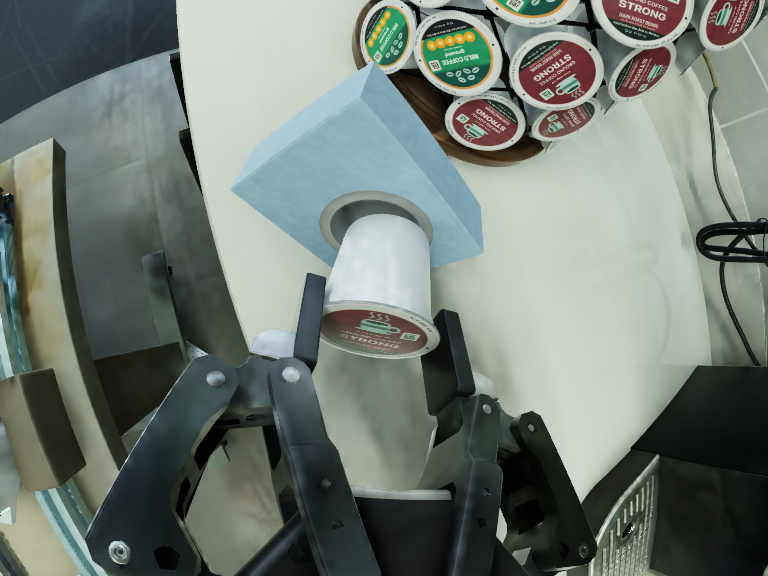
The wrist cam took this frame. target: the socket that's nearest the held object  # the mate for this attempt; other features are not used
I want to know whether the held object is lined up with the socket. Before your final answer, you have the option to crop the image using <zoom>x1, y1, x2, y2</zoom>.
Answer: <zoom>320, 130, 570, 380</zoom>
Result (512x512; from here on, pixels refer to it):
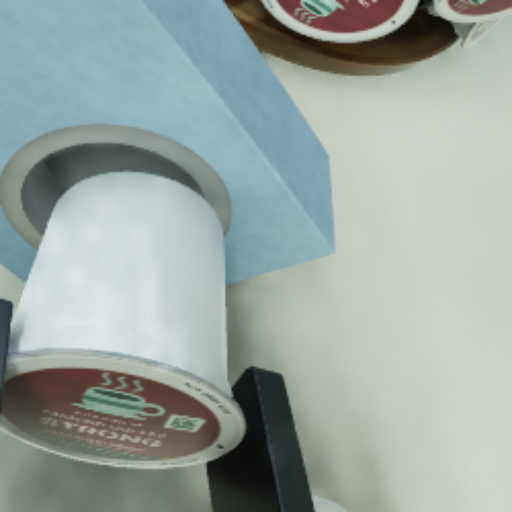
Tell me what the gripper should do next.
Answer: Shift the held object 5.6 mm to the left and 2.7 mm nearer to the camera. Then guide it straight in.
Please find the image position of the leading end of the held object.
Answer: (137, 226)
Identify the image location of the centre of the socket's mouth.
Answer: (113, 209)
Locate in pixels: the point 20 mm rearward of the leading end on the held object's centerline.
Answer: (124, 305)
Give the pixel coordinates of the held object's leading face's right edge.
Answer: (221, 241)
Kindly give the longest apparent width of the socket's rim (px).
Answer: 188
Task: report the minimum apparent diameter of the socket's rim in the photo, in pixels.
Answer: 120
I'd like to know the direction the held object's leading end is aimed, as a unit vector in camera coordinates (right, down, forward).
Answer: [0.14, -0.85, 0.50]
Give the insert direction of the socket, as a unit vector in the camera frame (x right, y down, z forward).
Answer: [0.12, -0.85, 0.51]
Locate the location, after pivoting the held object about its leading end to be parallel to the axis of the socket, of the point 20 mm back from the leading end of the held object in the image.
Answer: (126, 305)
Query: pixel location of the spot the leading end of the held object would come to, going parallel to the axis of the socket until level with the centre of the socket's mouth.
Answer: (138, 221)
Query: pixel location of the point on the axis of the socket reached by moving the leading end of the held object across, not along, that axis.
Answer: (112, 214)
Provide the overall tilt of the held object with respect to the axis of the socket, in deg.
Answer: 1
